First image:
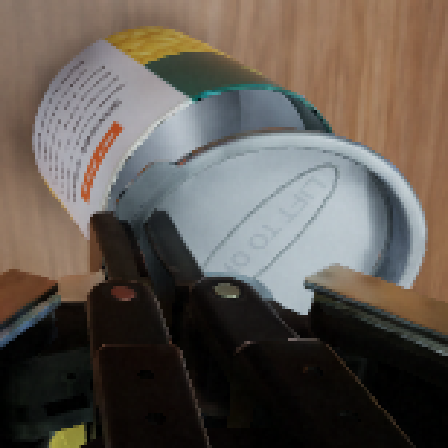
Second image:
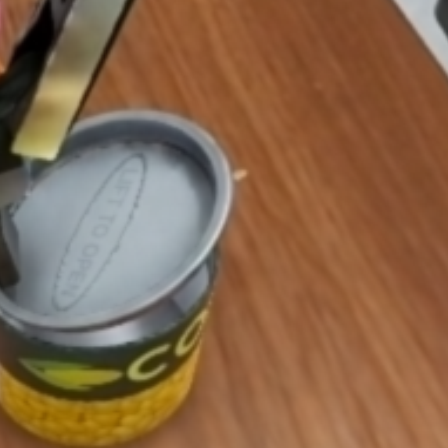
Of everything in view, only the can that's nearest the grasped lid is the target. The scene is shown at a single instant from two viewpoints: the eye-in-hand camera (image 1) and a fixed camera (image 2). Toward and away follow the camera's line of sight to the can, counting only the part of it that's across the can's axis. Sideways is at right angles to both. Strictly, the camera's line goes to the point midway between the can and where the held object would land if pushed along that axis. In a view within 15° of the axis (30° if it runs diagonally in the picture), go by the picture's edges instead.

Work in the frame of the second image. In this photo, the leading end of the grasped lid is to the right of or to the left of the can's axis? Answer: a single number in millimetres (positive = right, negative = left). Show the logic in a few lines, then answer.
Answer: Leading end at (101, 235), can at (92, 257)
Gap along the axis ≈ 12.0 mm
Pushed straight in, it lands at (100, 264)
Its miss has a component of 8.0 px right
Scale that way ≈ 3.76 px/mm
Offset = 8.0 / 3.76 = 2.1 mm
Final answer: +2.1
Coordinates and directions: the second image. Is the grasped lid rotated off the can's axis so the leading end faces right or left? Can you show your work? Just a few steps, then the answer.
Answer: Leading end at (101, 235)
10 mm back along its center line: (90, 215)
If it were straight, that would be at (102, 210)
The difference has a component of 12.1 px left
At about 4.05 px/mm, that's 12.1 / 4.05 = 3.0 mm
Its rear end leans asin(3.0 / 10) = 17° that way, so its leading end points right
Final answer: right
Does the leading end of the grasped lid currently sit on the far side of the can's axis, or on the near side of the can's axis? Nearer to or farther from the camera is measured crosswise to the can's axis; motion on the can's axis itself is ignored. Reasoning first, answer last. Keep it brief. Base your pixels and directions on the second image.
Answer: The second image: leading end at (101, 235), can at (92, 257)
The first image: leading end at (256, 241), can at (224, 208)
Let g be the gap along the axis, d the offset away from the second image's camera, and s the offset to the right in the second image
s ≈ 2.1 mm
In the second image it looks 5.7 mm out along the axis: 0.64 g + 0.77 d = 5.7
In the first image it looks 10.4 mm out along the axis: 0.67 g - 0.43 d + 0.61 s = 10.4
Solving: g = 12.0 mm, d = -2.5 mm
Final answer: near side
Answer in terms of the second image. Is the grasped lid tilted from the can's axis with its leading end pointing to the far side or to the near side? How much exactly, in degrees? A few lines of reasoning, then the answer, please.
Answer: Leading end at (101, 235)
10 mm back along its center line: (90, 215)
If it were straight, that would be at (102, 210)
The difference has a component of 2.8 px to the near side
At about 2.9 px/mm, that's 2.8 / 2.9 = 1.0 mm
Its rear end leans asin(1.0 / 10) = 6° that way, so its leading end points to the far side
Final answer: far side, 6 degrees
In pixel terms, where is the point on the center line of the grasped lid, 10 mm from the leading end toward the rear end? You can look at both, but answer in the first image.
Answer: (267, 266)
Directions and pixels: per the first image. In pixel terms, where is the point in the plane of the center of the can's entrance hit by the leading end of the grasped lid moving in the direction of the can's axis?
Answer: (229, 217)
